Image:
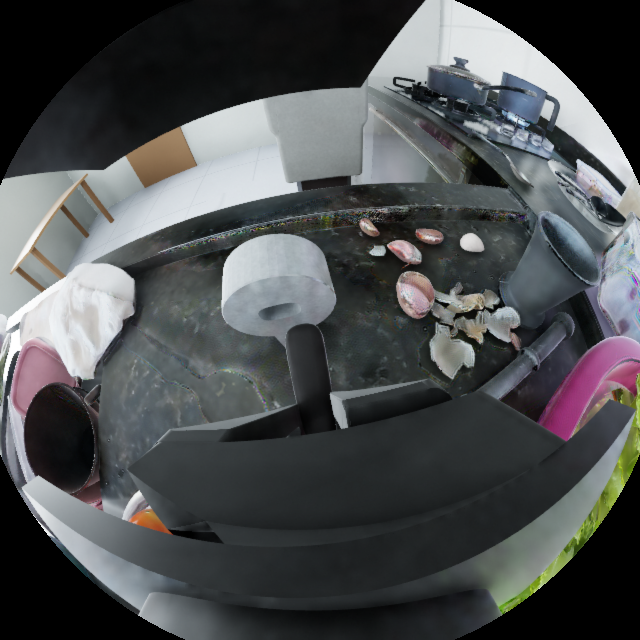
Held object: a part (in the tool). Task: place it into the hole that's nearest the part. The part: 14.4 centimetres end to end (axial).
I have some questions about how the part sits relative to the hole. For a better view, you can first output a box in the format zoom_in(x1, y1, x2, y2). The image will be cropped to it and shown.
zoom_in(250, 270, 430, 450)
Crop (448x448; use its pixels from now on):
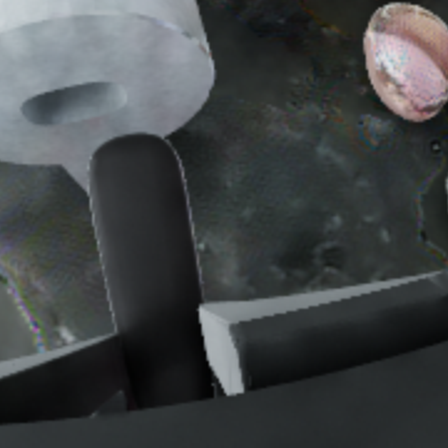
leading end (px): (128, 136)
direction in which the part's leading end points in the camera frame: [-0.18, -0.95, 0.24]
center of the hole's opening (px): (74, 104)
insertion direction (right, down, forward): [-0.19, -0.87, 0.45]
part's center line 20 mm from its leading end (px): (145, 234)
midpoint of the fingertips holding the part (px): (167, 348)
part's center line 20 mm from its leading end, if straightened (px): (145, 230)
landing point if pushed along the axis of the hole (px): (122, 102)

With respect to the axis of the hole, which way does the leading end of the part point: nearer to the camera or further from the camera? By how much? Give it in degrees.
13° nearer

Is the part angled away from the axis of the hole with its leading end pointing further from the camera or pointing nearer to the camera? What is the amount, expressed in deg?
13° nearer

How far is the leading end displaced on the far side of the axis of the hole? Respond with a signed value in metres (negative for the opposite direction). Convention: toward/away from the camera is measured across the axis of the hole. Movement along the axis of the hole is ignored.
0.0019

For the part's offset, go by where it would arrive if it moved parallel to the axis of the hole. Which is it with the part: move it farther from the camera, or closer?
Move it closer to the camera, 1.9 mm.
